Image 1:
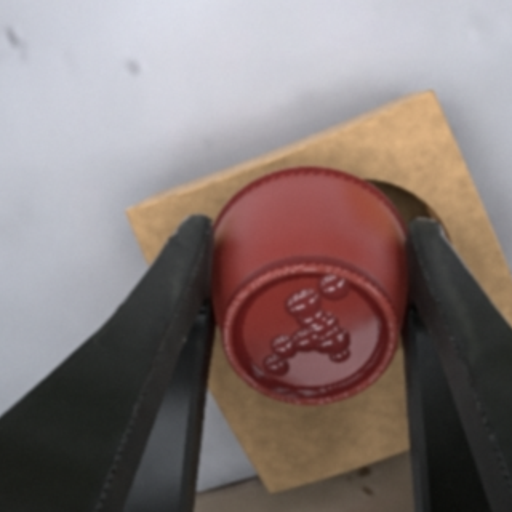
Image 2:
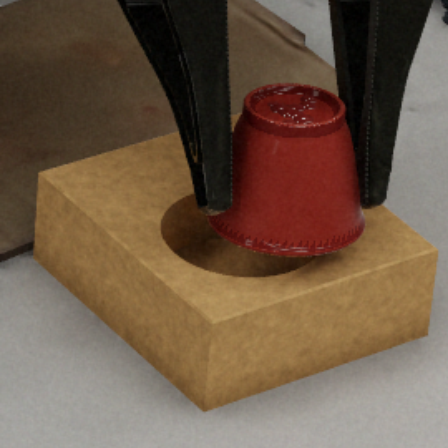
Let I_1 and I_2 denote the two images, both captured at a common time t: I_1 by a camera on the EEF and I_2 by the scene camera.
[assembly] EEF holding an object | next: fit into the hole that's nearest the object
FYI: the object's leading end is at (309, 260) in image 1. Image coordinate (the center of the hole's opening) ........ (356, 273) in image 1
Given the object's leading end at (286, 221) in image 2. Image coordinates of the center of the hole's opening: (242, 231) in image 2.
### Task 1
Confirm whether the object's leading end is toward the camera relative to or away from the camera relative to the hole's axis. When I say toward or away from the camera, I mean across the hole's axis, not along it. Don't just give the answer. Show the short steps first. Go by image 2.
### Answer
Image 2: leading end at (286, 221), hole at (242, 231)
Image 1: leading end at (309, 260), hole at (356, 273)
Let g be the gap along the axis, d the offset away from image 2's camera, and s the offset to the right in image 2
s ≈ 10.5 mm
In image 2 it looks 3.6 mm out along the axis: 0.84 g + 0.54 d = 3.6
In image 1 it looks -5.1 mm out along the axis: 0.3 g + 0.8 d - 0.52 s = -5.1
Solving: g = 5.3 mm, d = -1.5 mm
Final answer: toward
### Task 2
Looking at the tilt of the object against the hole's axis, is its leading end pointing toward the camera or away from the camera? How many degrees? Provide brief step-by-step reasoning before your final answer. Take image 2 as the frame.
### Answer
If it were straight, the object would be seen about 57° from end-on
It's seen about 64° from end-on
Its back end leans 64 - 57 = 7° away from the camera, so its leading end points toward the camera
Final answer: toward, 7°
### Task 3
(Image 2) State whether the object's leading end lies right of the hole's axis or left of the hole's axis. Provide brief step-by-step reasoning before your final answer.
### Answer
Leading end at (286, 221), hole at (242, 231)
Gap along the axis ≈ 5.4 mm
Pushed straight in, it lands at (284, 239)
Its miss has a component of 42.6 px right
Scale that way ≈ 4.07 px/mm
Offset = 42.6 / 4.07 = 10.5 mm
Final answer: right
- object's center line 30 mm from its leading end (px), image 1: (310, 335)
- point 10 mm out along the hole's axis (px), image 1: (361, 288)
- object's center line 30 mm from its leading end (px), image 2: (294, 110)
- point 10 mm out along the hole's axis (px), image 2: (245, 197)
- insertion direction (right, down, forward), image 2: [-0.12, 0.83, 0.55]
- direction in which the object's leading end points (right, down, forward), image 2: [-0.09, 0.89, 0.46]
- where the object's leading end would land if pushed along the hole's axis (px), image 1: (308, 253)
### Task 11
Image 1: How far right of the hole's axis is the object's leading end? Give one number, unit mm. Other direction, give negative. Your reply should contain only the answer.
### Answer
-8.6
